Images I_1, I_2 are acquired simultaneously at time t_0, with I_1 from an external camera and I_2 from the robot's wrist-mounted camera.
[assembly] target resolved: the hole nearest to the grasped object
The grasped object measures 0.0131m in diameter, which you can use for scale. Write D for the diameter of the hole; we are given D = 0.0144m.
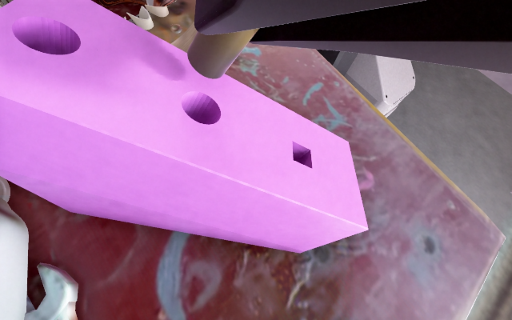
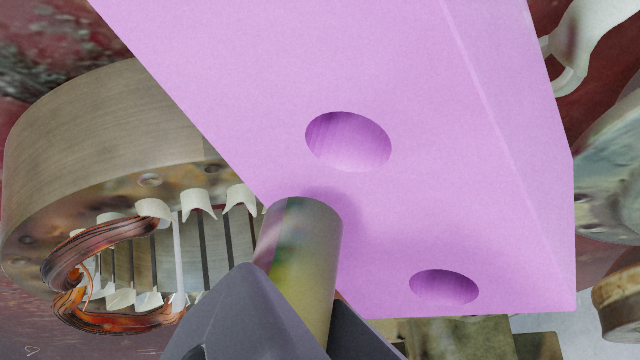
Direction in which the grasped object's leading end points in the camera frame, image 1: [-0.57, 0.35, 0.74]
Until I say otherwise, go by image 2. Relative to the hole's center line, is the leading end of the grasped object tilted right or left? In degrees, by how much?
4° left
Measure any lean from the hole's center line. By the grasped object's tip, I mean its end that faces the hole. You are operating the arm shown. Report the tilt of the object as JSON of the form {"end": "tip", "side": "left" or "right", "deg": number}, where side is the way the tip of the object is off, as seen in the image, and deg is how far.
{"end": "tip", "side": "left", "deg": 4}
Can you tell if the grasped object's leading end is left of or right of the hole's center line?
Left
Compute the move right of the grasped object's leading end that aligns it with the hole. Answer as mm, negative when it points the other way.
3.3
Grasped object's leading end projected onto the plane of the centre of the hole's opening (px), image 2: (320, 168)
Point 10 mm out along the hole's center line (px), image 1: (213, 87)
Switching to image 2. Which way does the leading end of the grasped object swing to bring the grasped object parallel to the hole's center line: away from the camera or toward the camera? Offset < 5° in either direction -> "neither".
Toward
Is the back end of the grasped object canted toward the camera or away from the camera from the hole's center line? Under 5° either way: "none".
Toward
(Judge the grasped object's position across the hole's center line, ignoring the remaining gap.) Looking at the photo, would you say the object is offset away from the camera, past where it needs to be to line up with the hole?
Yes
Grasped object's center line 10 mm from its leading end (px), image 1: (220, 39)
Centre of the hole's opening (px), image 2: (347, 143)
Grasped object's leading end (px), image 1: (206, 61)
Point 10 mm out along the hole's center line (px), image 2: (334, 190)
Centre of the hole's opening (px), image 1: (201, 107)
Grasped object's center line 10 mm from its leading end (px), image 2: (293, 272)
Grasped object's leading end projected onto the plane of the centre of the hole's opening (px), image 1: (193, 87)
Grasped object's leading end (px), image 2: (304, 224)
